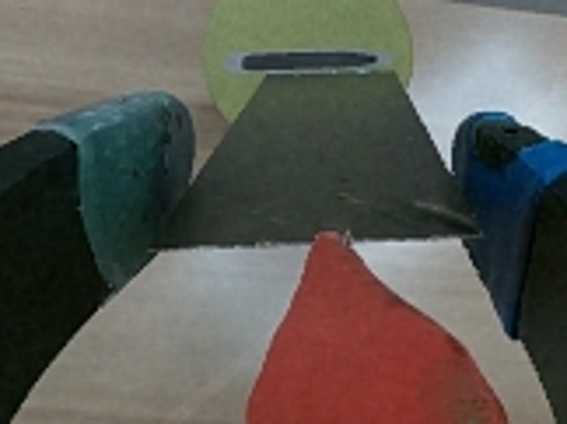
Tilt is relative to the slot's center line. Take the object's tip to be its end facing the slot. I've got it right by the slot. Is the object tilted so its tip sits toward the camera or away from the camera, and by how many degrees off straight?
Tip away from the camera, 8.0°

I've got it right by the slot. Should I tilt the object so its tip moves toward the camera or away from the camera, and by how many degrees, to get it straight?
Tip toward the camera, 8.0°

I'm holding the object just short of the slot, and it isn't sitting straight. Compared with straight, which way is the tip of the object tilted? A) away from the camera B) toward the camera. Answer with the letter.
A

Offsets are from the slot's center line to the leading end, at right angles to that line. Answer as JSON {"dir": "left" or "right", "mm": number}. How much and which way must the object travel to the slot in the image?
{"dir": "left", "mm": 7.6}
